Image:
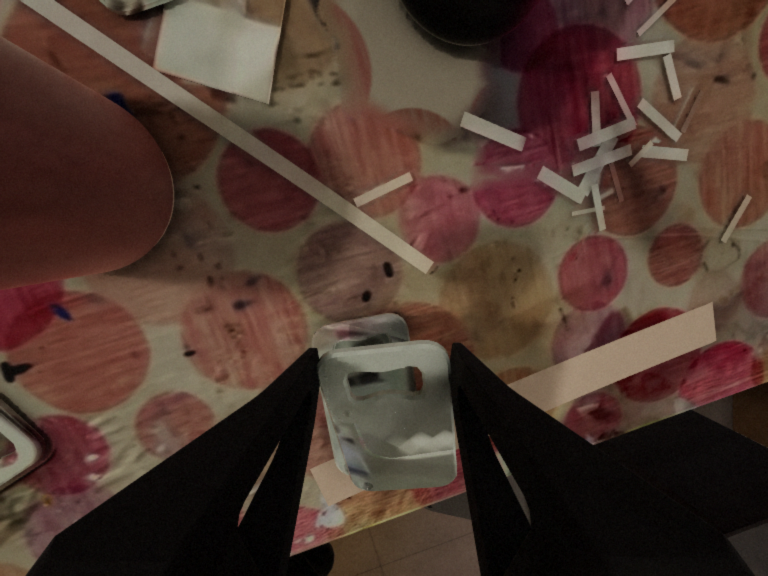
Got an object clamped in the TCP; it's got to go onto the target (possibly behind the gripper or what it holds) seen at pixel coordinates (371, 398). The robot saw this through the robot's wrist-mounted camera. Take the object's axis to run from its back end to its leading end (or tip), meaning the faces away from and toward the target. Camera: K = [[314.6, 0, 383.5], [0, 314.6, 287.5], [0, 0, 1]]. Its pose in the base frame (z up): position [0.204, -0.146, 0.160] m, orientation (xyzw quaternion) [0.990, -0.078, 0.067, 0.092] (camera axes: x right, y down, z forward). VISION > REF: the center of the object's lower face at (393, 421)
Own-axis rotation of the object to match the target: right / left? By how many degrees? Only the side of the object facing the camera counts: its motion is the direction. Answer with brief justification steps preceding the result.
Across its leading end, its midline runs from (336, 426) to (452, 417)
Matched to the target, that would run from (336, 425) to (452, 417)
So it's rolled about 1° left
=> 1° right

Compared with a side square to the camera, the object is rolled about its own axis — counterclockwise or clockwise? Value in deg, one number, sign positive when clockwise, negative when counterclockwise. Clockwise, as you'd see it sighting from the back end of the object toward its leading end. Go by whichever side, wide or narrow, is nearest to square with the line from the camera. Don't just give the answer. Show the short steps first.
Across its leading end, its midline runs from (336, 426) to (452, 417)
Square to the camera, that would run from (335, 421) to (452, 422)
So it's rolled about 7° counterclockwise
=> -7

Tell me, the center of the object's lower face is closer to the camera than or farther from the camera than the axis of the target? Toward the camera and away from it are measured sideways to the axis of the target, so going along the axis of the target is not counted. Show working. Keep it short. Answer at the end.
Leading end at (393, 421), target at (371, 398)
Gap along the axis ≈ 31.2 mm
Pushed straight on, it lands at (383, 386)
Its miss has a component of 8.2 px closer to the camera
Scale that way ≈ 1.77 px/mm
Offset = 8.2 / 1.77 = 4.6 mm
=> closer

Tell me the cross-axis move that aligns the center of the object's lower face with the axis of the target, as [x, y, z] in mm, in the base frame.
[-7.0, -5.2, 0.0]

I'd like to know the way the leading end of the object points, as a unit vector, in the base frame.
[0.20, 0.28, -0.94]

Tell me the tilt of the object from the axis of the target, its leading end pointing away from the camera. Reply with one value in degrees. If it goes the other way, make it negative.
-16

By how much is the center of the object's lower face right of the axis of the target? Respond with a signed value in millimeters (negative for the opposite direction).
7.4

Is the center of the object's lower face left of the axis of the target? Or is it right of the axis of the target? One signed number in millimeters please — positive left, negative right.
-7.4

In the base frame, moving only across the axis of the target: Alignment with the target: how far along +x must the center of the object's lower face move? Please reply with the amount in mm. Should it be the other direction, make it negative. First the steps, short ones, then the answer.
Move right ≈ -7.4 mm, along [1.00, 0.08, 0.00]
Move farther from the camera ≈ 4.6 mm, along [0.08, -1.00, 0.00]
x: -7.4 × 1.0 + 4.6 × 0.08 = -7.0 mm
=> -7.0

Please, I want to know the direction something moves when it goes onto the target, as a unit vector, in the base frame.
[0.00, 0.00, -1.00]

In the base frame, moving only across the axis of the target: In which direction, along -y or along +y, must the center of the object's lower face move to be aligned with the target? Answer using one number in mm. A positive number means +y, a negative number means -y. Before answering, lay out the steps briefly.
Move right ≈ -7.4 mm, along [1.00, 0.08, 0.00]
Move farther from the camera ≈ 4.6 mm, along [0.08, -1.00, 0.00]
y: -7.4 × 0.08 + 4.6 × -1.0 = -5.2 mm
=> -5.2

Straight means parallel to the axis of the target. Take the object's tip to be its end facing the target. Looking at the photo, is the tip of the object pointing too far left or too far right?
It's pointing too far right.

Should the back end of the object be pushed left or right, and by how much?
Right, 13°

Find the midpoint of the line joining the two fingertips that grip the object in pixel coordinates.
(384, 357)

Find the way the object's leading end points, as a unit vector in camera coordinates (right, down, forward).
[0.02, -0.47, 0.88]

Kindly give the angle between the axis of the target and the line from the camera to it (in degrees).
30

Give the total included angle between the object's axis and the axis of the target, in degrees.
20
